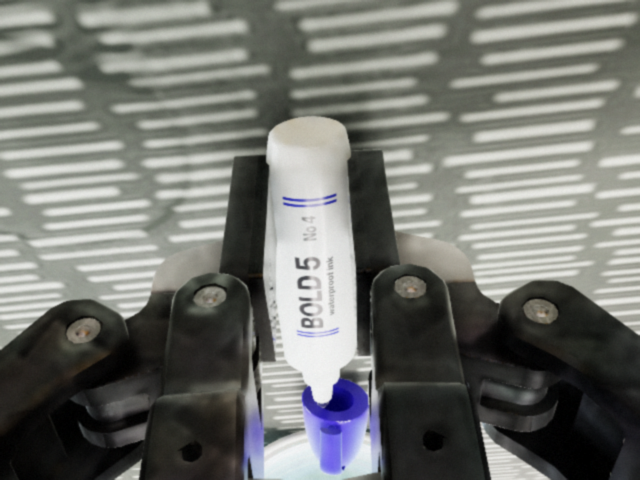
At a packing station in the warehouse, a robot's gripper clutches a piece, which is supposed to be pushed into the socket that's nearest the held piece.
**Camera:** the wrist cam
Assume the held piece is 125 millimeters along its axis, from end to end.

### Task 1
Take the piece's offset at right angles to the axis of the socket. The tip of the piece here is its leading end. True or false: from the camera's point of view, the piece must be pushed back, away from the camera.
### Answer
True
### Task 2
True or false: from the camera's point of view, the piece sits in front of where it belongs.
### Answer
True
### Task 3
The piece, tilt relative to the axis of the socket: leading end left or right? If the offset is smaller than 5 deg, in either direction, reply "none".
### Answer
none
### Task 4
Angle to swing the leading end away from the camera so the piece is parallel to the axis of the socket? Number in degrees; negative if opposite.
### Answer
-2
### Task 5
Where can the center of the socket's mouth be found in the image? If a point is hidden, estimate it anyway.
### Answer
[335, 399]
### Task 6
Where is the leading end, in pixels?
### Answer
[323, 406]
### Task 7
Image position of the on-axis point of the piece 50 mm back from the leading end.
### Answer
[318, 329]
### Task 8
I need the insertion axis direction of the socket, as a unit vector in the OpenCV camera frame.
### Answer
[0.02, 0.63, 0.78]
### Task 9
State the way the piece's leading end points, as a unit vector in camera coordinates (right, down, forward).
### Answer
[0.03, 0.61, 0.79]
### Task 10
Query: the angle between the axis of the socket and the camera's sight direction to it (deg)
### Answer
26 deg
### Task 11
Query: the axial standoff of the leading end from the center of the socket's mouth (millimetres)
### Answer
1 mm
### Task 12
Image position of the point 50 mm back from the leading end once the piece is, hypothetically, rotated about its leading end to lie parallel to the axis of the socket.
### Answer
[320, 325]
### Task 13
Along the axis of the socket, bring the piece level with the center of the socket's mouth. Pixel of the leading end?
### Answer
[323, 407]
